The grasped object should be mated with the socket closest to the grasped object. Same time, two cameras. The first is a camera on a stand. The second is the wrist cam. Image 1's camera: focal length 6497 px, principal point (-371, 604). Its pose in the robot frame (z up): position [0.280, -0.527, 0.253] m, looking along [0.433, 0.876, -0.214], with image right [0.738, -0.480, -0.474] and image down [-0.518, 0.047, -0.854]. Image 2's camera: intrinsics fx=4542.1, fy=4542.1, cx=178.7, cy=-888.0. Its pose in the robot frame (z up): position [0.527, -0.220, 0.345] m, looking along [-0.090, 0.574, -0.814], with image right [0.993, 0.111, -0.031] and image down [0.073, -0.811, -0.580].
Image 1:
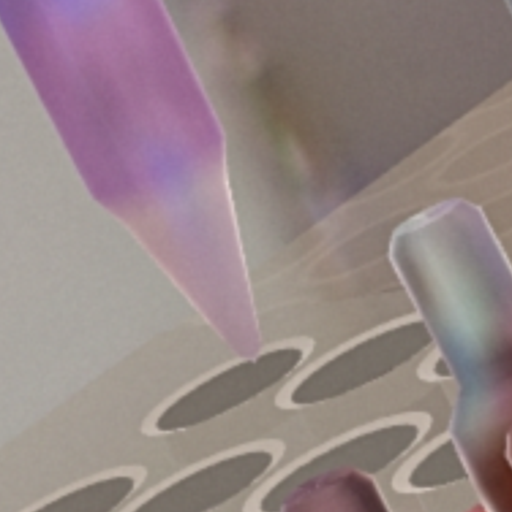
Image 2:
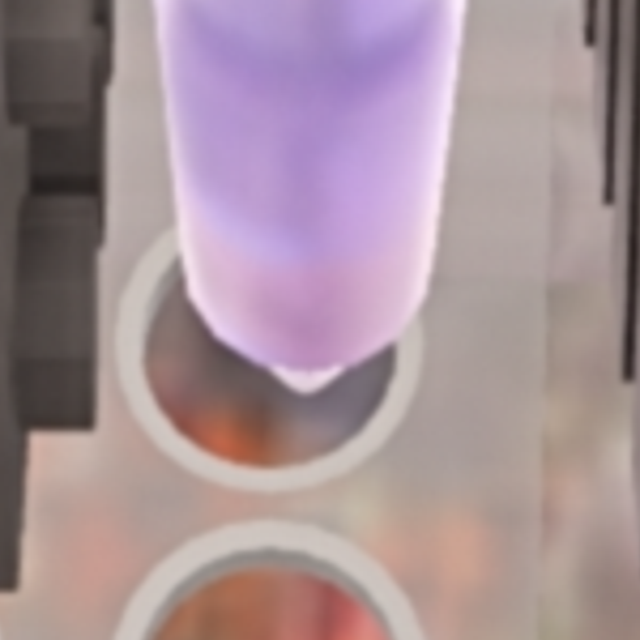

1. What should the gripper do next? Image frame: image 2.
It's lined up and straight, so guide it straight in.
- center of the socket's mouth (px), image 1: (227, 385)
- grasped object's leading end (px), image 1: (255, 362)
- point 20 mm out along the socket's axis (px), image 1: (97, 140)
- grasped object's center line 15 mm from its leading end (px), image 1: (162, 176)
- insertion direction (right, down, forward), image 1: [0.47, 0.85, 0.21]
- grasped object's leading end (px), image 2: (305, 377)
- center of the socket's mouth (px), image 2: (269, 339)
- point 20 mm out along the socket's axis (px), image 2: (261, 164)
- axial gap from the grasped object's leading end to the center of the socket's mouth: 0.7 mm
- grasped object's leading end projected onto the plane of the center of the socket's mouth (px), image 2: (306, 383)
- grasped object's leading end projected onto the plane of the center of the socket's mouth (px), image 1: (259, 370)
